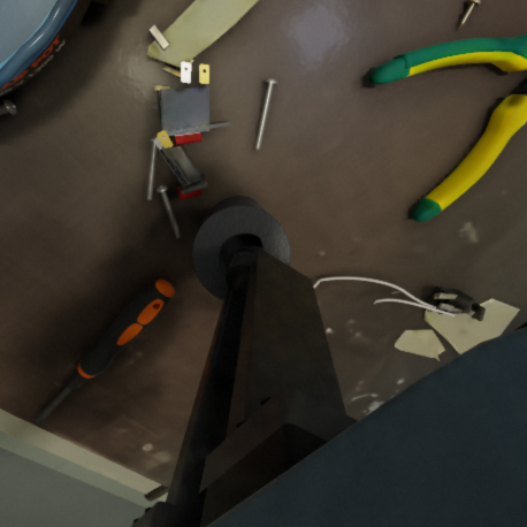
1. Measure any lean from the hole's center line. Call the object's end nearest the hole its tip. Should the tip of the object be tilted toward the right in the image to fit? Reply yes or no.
no
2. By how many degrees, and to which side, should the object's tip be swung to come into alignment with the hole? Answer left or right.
5 degrees, left
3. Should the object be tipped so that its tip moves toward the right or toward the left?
Its tip should move toward the left.
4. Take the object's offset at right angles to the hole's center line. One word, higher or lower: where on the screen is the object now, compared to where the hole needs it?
lower
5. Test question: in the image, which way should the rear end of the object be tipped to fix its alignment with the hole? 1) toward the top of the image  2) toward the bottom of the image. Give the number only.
1
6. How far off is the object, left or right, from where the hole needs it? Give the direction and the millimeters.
3.7 mm right
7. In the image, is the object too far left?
No
